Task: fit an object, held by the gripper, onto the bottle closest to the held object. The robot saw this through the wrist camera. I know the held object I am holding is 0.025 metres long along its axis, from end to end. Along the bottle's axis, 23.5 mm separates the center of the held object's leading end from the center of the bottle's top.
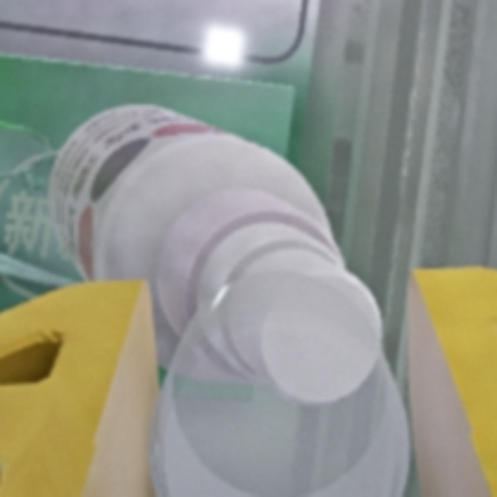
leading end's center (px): (279,382)
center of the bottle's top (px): (320,337)
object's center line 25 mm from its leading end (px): (279,450)
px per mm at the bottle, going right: 10.4
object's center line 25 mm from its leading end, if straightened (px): (378,483)
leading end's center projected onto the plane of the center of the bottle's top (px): (218,320)
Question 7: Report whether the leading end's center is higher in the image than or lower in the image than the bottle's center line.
higher
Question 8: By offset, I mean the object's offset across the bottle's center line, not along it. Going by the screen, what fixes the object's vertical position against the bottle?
Bring it lower
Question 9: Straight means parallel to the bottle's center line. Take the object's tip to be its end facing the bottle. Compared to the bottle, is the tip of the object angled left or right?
Right.
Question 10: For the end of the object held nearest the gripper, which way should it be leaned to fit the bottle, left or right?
right
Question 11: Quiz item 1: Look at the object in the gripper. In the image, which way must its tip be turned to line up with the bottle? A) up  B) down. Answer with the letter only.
A
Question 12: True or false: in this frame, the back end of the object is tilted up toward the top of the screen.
True
